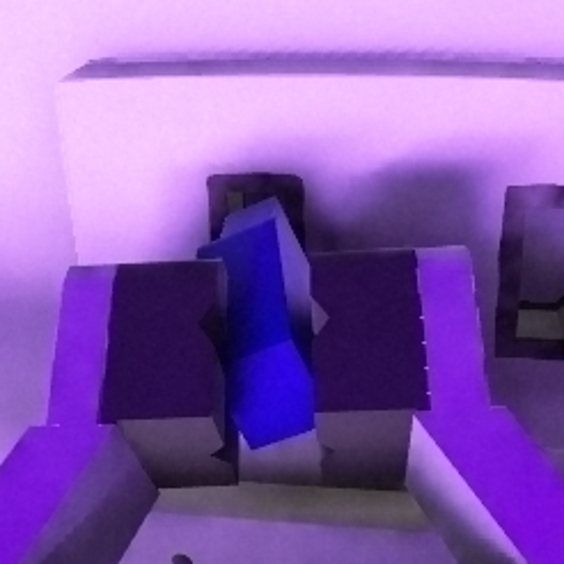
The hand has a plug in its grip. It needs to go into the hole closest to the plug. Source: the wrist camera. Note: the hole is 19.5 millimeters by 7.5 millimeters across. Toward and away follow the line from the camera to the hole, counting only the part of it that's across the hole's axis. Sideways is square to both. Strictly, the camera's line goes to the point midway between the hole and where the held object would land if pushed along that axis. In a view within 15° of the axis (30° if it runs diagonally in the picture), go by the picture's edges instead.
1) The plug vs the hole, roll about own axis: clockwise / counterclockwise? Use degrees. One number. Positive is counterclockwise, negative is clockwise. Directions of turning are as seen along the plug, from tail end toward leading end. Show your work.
Across its leading end, its midline runs from (260, 282) to (308, 263)
Matched to the hole, that would run from (257, 273) to (310, 272)
So it's rolled about 22° counterclockwise
Final answer: 22
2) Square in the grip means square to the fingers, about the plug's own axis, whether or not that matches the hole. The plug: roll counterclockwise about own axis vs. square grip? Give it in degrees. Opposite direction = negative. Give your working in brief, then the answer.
Across its leading end, its midline runs from (260, 282) to (308, 263)
Square in the fingers, that would run from (257, 273) to (310, 271)
So it's rolled about 21° counterclockwise
Final answer: 21
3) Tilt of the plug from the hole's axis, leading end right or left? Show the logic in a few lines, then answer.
Leading end at (284, 272)
20 mm back along its center line: (274, 359)
If it were straight, that would be at (249, 356)
The difference has a component of 24.2 px right
At about 10.03 px/mm, that's 24.2 / 10.03 = 2.4 mm
Its tail end leans asin(2.4 / 20) = 7° that way, so its leading end points left
Final answer: Left
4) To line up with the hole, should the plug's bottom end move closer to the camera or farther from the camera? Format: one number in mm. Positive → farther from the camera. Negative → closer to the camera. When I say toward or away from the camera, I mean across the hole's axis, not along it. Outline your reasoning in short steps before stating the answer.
Leading end at (284, 272), hole at (259, 265)
Gap along the axis ≈ 4.2 mm
Pushed straight in, it lands at (290, 258)
Its miss has a component of 18.9 px closer to the camera
Scale that way ≈ 7.21 px/mm
Offset = 18.9 / 7.21 = 2.6 mm
Final answer: 2.6
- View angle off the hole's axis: 27°
